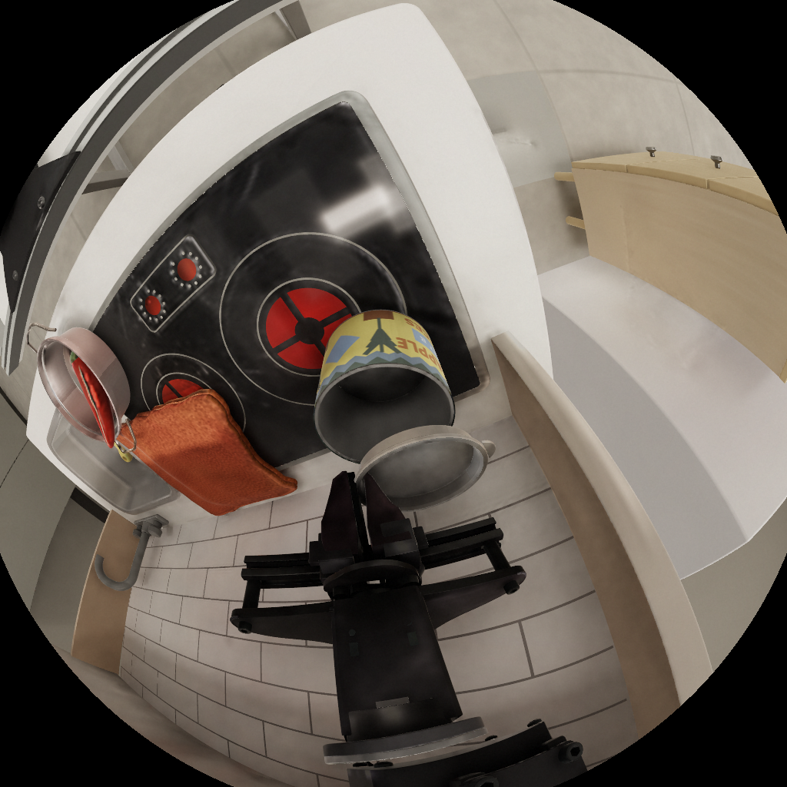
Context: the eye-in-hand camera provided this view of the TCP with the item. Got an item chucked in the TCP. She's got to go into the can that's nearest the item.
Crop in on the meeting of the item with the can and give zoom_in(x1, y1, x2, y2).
zoom_in(250, 290, 540, 580)
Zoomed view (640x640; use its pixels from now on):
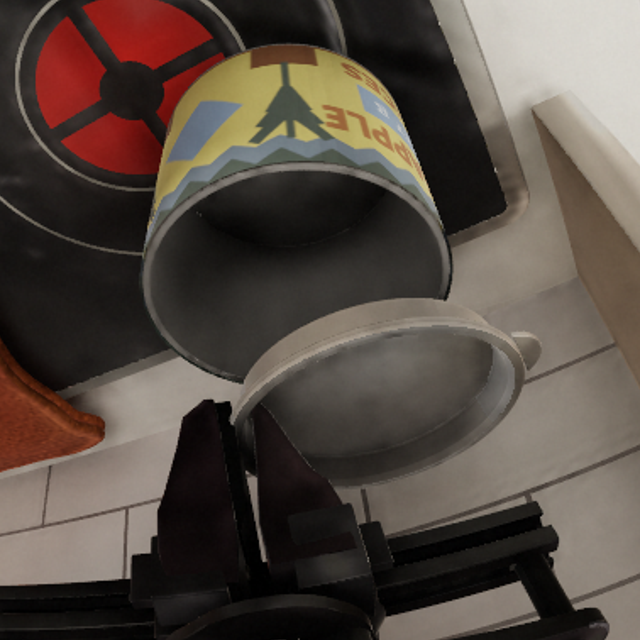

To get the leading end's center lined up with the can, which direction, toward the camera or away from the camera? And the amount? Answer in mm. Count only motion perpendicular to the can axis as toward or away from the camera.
25 mm toward

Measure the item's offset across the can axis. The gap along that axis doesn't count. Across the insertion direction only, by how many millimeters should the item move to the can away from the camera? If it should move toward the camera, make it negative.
-25 mm
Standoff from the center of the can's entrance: 7 mm
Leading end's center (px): (371, 386)
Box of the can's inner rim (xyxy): [150, 171, 441, 383]
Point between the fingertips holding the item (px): (243, 440)
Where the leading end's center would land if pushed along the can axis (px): (367, 362)
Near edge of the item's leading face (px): (365, 302)
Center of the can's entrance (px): (298, 293)
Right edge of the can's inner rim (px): (444, 272)

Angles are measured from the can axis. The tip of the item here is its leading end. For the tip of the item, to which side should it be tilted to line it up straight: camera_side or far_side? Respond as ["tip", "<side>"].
["tip", "far_side"]

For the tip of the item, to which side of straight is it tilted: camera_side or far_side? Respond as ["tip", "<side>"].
["tip", "camera_side"]

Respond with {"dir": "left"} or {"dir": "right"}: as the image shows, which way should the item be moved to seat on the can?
{"dir": "left"}

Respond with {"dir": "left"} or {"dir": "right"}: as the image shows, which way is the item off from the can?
{"dir": "right"}

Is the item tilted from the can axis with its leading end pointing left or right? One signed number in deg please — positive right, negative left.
-6

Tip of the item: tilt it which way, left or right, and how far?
6° to the right
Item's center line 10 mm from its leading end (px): (382, 424)
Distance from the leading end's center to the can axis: 28 mm
